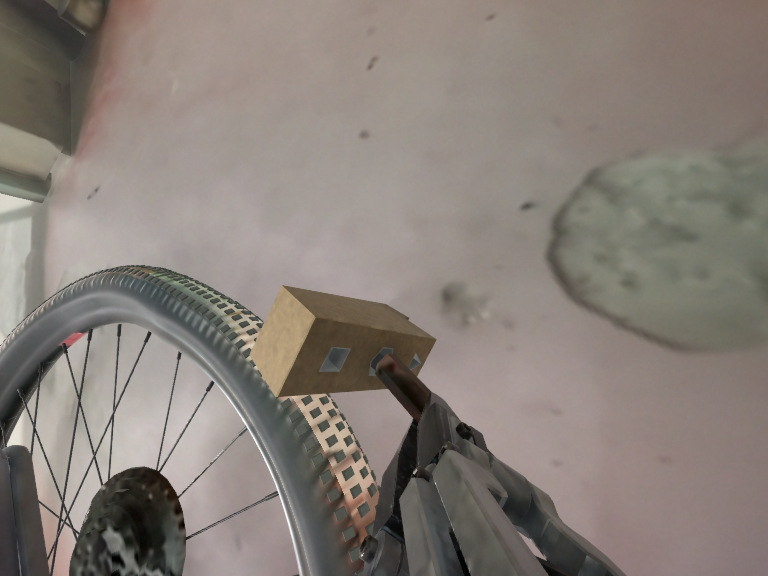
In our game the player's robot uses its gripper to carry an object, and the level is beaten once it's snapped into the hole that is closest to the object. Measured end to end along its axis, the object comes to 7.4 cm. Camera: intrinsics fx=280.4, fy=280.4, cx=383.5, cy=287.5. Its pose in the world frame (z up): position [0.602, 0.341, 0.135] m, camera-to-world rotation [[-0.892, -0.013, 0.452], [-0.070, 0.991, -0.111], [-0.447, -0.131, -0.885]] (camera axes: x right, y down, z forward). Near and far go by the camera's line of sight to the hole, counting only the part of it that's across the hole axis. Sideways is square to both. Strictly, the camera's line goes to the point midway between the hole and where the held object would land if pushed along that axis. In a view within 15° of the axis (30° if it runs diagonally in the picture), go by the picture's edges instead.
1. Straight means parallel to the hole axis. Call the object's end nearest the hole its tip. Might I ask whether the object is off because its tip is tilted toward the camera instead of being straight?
Yes

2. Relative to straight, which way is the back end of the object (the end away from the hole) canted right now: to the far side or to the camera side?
Far side

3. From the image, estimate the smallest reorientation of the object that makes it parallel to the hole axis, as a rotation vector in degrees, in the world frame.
[2, 1, 5]

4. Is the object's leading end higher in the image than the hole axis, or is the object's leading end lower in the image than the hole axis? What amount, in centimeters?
Higher, 0.05 cm

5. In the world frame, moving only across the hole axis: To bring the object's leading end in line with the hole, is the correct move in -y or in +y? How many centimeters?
+y, 0.04 cm

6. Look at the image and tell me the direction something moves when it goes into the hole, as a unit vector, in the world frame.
[0.88, -0.42, -0.23]

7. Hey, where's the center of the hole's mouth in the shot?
[381, 361]

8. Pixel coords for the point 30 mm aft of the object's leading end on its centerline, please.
[423, 403]

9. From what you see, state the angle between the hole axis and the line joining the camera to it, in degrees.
58 degrees

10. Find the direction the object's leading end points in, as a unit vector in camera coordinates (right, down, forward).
[-0.63, -0.48, 0.61]

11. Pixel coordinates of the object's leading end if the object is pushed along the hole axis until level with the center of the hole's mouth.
[381, 361]
